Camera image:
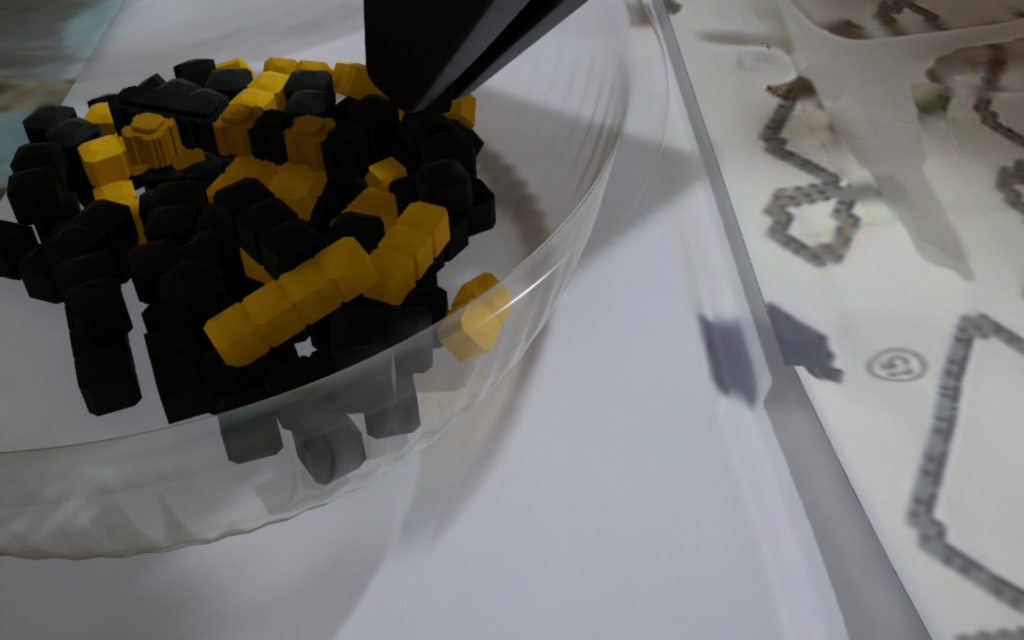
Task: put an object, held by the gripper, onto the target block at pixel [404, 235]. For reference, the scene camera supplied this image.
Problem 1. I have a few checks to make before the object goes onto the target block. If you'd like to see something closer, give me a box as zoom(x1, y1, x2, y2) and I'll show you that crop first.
zoom(290, 30, 570, 310)
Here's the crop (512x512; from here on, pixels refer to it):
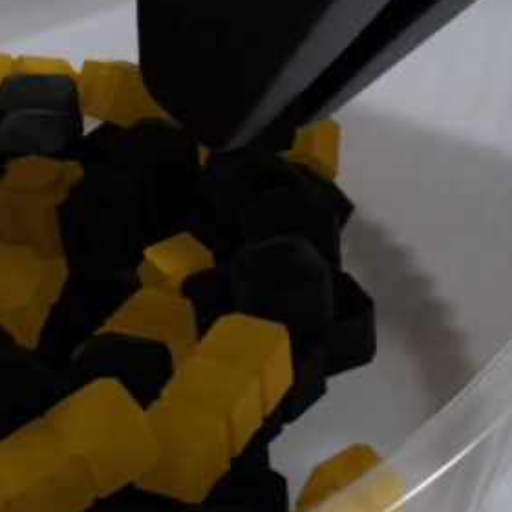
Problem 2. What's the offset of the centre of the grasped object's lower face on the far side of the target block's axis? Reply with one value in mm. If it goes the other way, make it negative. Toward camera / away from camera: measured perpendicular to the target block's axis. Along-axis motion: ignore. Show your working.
Lower end at [238, 137], target block at [208, 375]
Gap along the axis ≈ 19.0 mm
Pushed straight on, it lands at [255, 307]
Its miss has a component of 62.1 px away from the camera
Scale that way ≈ 6.43 px/mm
Offset = 62.1 / 6.43 = 9.7 mm
Answer: +9.7
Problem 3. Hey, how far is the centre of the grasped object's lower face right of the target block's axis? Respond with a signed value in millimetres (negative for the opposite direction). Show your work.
Lower end at [238, 137], target block at [208, 375]
Gap along the axis ≈ 19.0 mm
Pushed straight on, it lands at [255, 307]
Its miss has a component of 54.3 px right
Scale that way ≈ 10.62 px/mm
Offset = 54.3 / 10.62 = 5.1 mm
Answer: +5.1
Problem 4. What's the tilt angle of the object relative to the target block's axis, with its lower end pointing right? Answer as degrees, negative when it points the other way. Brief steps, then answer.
Lower end at [238, 137]
10 mm back along its center line: [249, 30]
If it were straight, that would be at [228, 39]
The difference has a component of 22.3 px right
At about 11.45 px/mm, that's 22.3 / 11.45 = 1.9 mm
Its back end leans asin(1.9 / 10) = 11° that way, so its lower end points left
Answer: -11
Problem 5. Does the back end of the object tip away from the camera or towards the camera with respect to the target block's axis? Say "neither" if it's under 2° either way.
away
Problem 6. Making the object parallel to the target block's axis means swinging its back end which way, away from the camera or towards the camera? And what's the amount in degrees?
towards, 10°
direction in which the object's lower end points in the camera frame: [-0.14, 0.85, 0.51]
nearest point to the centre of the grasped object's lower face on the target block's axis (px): [187, 203]
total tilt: 15°
